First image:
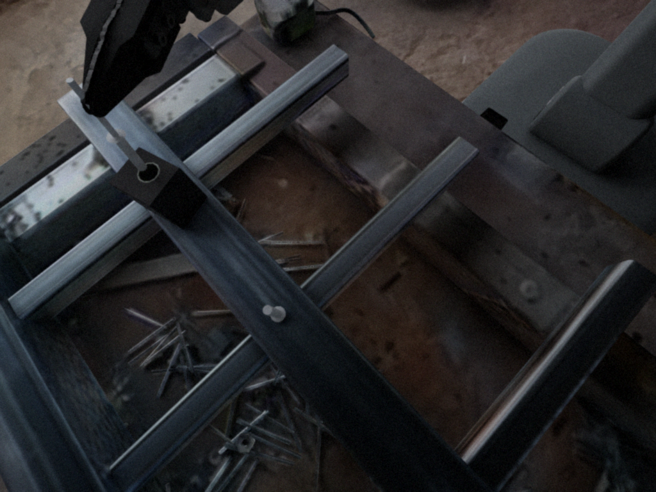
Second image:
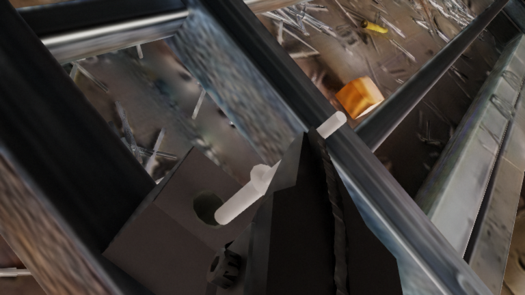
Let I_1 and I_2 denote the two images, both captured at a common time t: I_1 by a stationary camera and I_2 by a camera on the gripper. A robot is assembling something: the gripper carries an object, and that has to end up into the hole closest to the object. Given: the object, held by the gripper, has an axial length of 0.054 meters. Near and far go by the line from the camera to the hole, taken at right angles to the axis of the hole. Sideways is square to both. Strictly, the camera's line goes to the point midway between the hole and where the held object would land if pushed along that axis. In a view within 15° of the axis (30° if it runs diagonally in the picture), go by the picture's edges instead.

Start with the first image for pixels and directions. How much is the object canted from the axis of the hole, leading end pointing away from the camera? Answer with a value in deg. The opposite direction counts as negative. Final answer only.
1.2

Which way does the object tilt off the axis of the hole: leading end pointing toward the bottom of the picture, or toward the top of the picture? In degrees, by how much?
Down, 7.9 deg

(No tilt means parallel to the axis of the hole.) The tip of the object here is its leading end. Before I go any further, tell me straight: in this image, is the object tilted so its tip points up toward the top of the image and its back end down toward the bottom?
No

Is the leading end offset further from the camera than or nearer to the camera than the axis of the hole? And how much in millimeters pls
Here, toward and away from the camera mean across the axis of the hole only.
Further, 4.2 mm
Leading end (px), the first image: [142, 167]
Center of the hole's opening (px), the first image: [148, 172]
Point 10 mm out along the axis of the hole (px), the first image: [136, 162]
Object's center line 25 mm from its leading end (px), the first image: [115, 134]
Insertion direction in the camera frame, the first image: [0.06, 0.31, 0.95]
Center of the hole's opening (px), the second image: [209, 208]
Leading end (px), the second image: [221, 216]
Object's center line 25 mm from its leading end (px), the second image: [267, 178]
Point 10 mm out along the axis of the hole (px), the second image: [229, 191]
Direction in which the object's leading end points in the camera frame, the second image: [-0.51, 0.48, 0.71]
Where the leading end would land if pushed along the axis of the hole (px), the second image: [220, 218]
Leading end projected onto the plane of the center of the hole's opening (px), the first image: [143, 168]

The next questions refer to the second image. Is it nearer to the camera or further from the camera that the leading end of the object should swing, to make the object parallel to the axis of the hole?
Nearer

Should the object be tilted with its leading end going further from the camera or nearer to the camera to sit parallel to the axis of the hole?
Nearer
